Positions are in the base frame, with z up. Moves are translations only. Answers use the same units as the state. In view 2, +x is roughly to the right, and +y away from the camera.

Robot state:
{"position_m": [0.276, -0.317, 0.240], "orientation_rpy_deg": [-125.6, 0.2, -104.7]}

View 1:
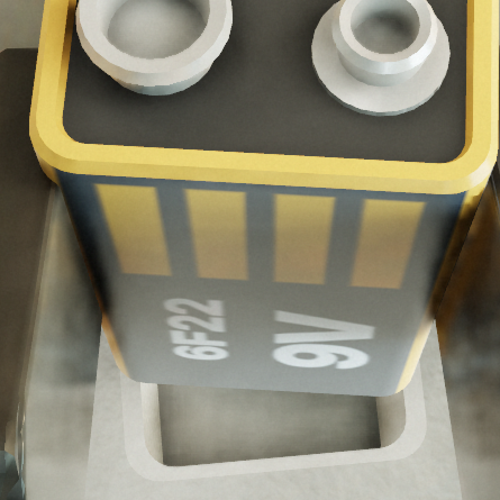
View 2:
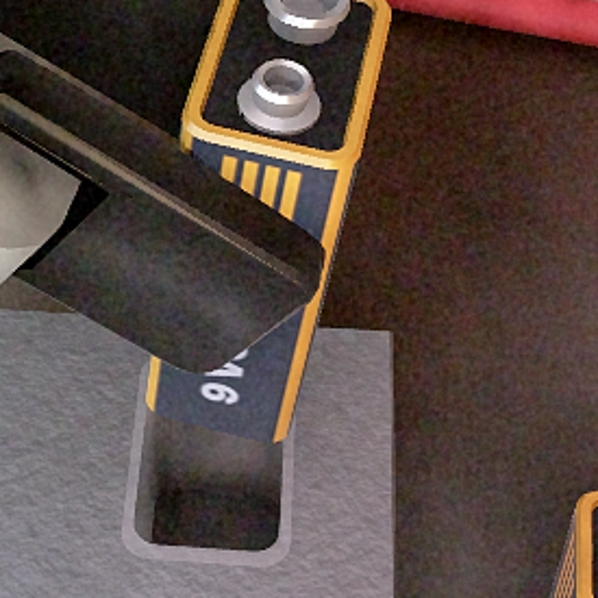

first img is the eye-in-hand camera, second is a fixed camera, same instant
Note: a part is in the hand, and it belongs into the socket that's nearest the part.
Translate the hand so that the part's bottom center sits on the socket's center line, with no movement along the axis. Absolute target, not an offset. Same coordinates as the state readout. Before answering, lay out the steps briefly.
Now at [0.276, -0.317, 0.240]
Move by [-0.003, 0.000, 0.000]
x: 0.276 - 0.003 = 0.273
y: -0.317 + 0.000 = -0.317
z: 0.240 + 0.000 = 0.240
Answer: [0.273, -0.317, 0.240]

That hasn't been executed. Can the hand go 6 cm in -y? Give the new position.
[0.276, -0.377, 0.240]
